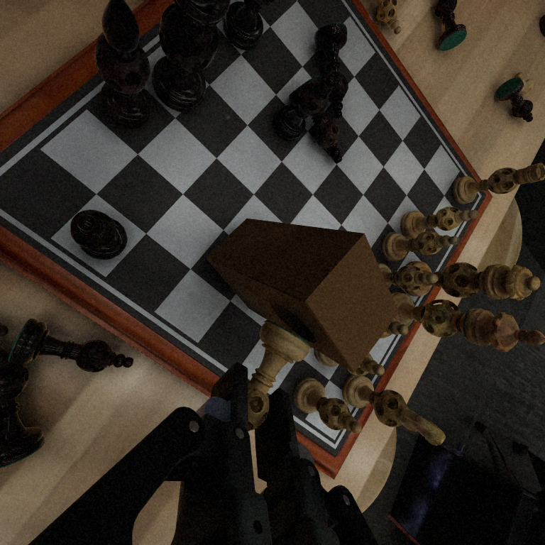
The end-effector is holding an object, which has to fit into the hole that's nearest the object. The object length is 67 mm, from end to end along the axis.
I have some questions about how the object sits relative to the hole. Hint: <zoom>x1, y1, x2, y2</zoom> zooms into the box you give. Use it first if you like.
<zoom>220, 270, 370, 420</zoom>
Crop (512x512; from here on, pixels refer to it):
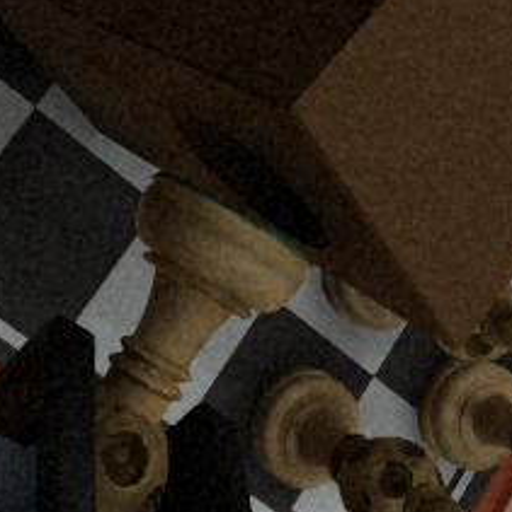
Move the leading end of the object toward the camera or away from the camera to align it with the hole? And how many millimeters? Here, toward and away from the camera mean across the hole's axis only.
away, 3.6 mm
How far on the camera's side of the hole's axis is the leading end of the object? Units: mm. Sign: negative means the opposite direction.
+3.6
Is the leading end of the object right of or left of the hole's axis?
right
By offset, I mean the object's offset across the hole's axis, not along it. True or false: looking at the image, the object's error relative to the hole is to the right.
True
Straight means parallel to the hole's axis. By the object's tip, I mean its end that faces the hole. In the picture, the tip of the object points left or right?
left
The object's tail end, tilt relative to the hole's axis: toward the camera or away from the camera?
away
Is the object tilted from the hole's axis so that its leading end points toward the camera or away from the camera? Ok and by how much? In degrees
toward, 4 degrees
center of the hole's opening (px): [247, 179]
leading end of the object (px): [233, 215]
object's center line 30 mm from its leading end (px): [137, 389]
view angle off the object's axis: 84 degrees
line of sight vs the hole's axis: 78 degrees
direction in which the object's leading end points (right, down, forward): [0.50, -0.83, 0.25]
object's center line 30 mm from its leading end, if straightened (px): [103, 364]
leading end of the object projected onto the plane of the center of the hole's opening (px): [260, 184]
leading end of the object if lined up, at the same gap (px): [221, 209]
